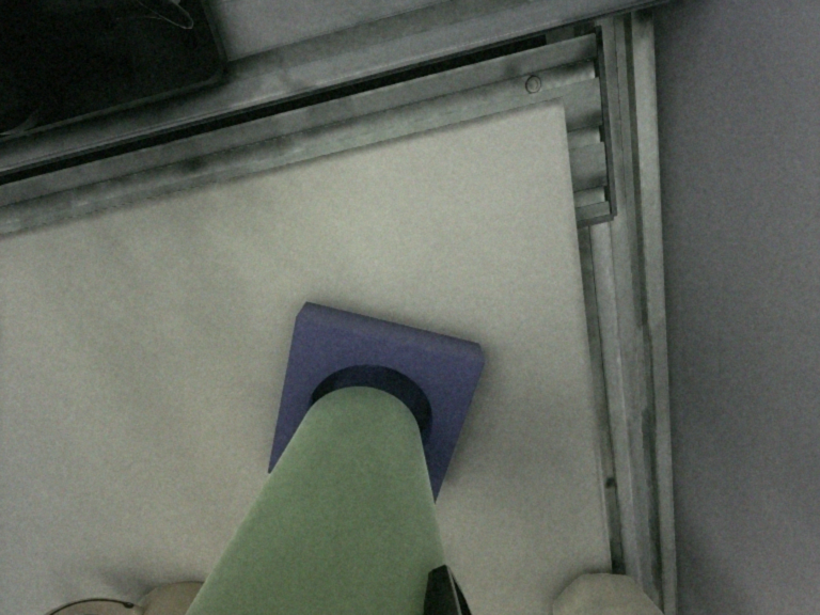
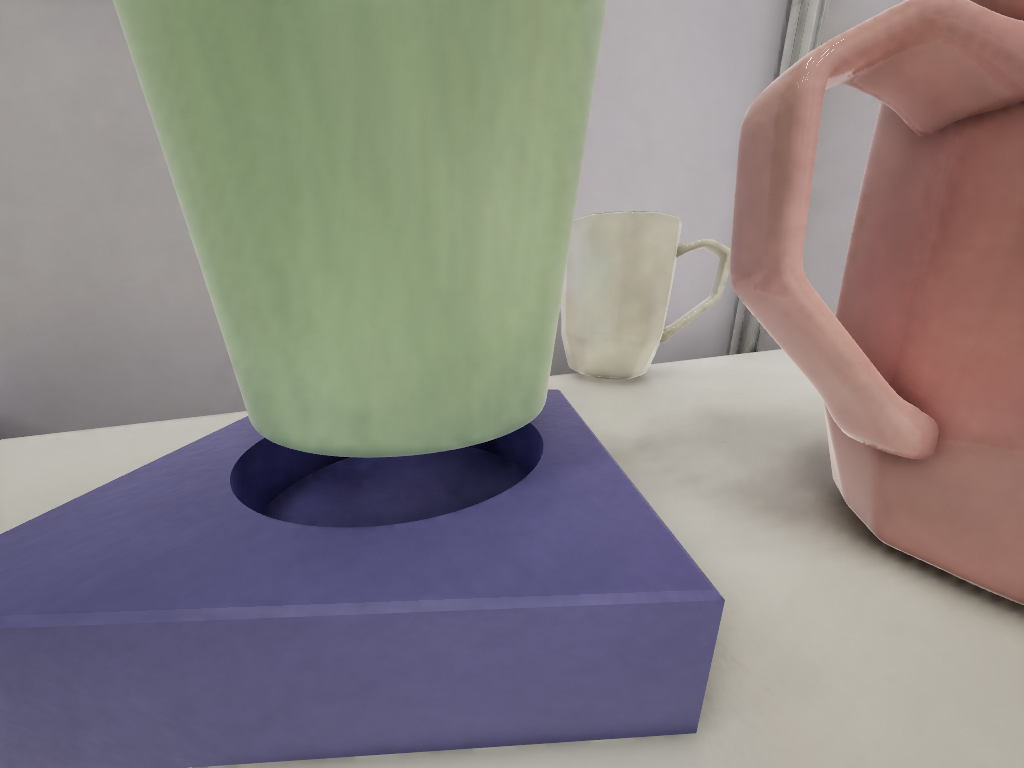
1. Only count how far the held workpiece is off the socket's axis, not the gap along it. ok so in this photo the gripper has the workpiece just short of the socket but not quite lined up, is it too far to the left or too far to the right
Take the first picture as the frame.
too far to the left

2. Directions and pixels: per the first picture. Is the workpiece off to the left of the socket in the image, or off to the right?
It's off to the left.

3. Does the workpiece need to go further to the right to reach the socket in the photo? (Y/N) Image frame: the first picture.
Y

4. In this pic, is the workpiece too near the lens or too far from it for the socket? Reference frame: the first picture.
Too far

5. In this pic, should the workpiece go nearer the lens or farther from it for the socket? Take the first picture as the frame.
Nearer

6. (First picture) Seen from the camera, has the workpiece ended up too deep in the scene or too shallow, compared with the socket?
Too deep
